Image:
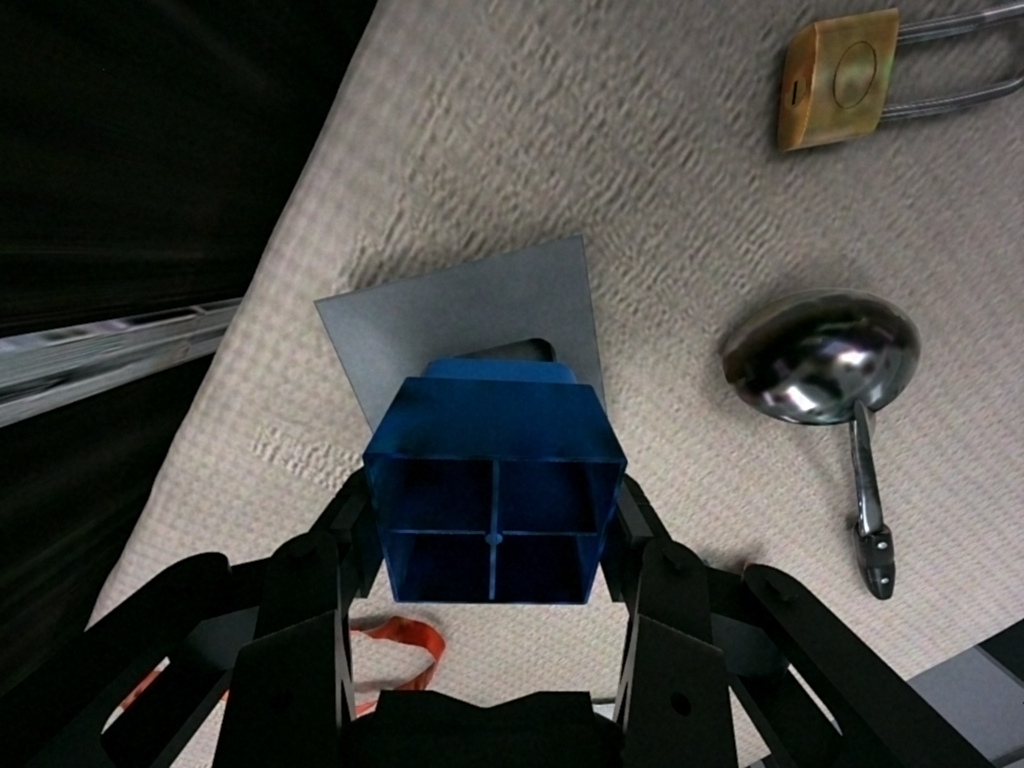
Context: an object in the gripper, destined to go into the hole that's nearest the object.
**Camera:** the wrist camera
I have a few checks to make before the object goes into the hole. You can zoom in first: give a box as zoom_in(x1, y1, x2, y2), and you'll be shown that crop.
zoom_in(310, 290, 670, 650)
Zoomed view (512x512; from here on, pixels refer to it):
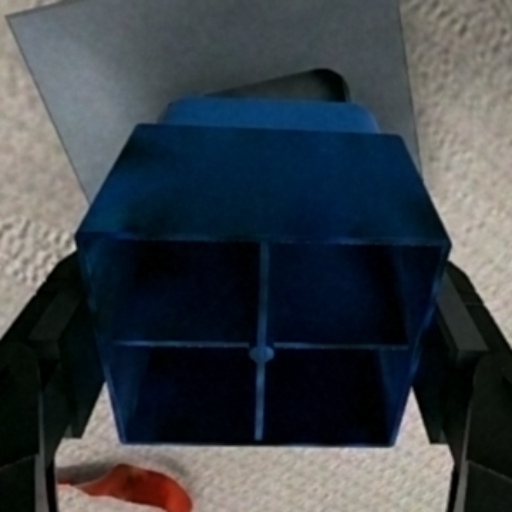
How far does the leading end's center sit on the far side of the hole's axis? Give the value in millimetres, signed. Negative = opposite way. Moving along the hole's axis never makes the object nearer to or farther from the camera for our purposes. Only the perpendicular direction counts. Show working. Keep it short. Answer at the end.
Leading end at (268, 190), hole at (269, 175)
Gap along the axis ≈ 10.0 mm
Pushed straight in, it lands at (268, 175)
Its miss has a component of 0.4 px to the far side
Scale that way ≈ 2.79 px/mm
Offset = 0.4 / 2.79 = 0.1 mm
=> 0.1
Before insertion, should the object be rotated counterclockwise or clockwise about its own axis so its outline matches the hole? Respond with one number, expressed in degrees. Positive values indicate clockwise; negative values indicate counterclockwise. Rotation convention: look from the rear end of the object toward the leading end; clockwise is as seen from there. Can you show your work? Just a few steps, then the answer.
Across its leading end, its midline runs from (169, 187) to (366, 193)
Matched to the hole, that would run from (175, 208) to (365, 171)
So it's rolled about 16° clockwise
=> -16
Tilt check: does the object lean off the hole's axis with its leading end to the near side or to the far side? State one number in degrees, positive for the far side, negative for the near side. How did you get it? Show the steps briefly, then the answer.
If it were straight, the object would be seen about 28° from end-on
It's seen about 36° from end-on
Its rear end leans 36 - 28 = 8° to the far side, so its leading end points to the near side
=> -8
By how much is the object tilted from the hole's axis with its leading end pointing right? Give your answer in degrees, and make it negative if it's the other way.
1
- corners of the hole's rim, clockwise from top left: (147, 107), (344, 62), (376, 235), (206, 271)
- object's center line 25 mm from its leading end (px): (265, 248)
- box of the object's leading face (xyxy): [161, 94, 380, 267]
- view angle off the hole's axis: 27°
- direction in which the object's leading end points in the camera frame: [-0.01, -0.48, 0.88]
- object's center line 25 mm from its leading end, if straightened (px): (267, 238)
